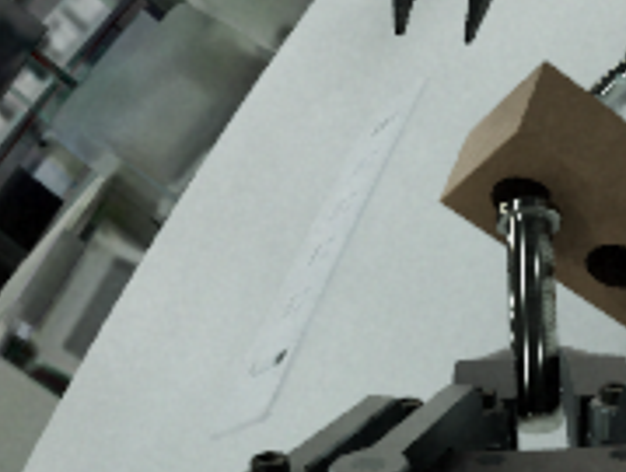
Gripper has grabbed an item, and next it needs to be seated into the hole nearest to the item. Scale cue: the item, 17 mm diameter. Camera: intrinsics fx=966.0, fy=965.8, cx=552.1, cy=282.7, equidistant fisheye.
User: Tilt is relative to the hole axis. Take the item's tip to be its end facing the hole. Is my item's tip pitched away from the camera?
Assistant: No.

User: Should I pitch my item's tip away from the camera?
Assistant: Yes.

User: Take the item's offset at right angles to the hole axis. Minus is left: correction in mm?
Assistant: -2 mm

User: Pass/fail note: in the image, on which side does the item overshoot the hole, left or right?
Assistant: Right

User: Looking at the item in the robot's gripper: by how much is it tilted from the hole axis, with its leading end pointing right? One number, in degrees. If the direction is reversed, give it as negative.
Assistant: -18

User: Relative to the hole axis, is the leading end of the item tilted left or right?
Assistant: Left

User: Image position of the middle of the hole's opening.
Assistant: (524, 201)

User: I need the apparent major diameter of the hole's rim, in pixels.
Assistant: 69

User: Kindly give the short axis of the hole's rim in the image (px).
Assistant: 46

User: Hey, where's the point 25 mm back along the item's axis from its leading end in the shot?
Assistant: (532, 299)

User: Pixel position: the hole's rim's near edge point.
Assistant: (531, 179)

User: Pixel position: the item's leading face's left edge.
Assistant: (495, 211)

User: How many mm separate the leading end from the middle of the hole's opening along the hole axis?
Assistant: 4 mm

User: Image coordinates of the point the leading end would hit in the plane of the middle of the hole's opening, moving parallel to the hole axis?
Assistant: (532, 201)

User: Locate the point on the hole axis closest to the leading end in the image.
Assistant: (520, 213)

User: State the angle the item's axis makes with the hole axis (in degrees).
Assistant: 20
